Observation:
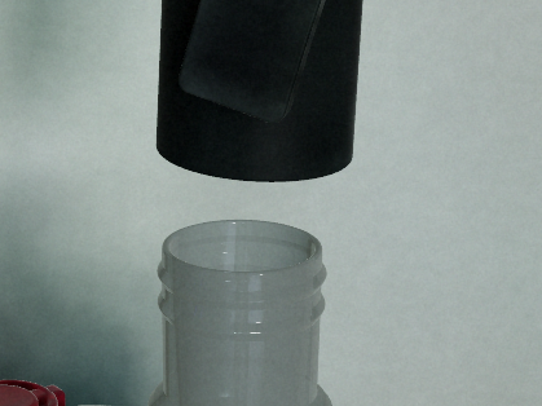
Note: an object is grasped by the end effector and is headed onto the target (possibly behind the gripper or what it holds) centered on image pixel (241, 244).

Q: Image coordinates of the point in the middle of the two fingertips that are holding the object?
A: (255, 84)

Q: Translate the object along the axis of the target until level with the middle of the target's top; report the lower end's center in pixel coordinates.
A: (252, 246)

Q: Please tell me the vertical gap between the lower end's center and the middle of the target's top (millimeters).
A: 21

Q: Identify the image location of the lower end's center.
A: (253, 151)

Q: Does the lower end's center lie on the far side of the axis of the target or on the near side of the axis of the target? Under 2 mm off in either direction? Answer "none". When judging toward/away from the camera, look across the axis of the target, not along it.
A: none

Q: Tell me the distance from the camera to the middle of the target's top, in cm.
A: 32.2 cm

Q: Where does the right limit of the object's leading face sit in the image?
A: (353, 156)

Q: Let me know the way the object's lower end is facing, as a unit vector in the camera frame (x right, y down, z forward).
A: [-0.03, 0.94, 0.33]
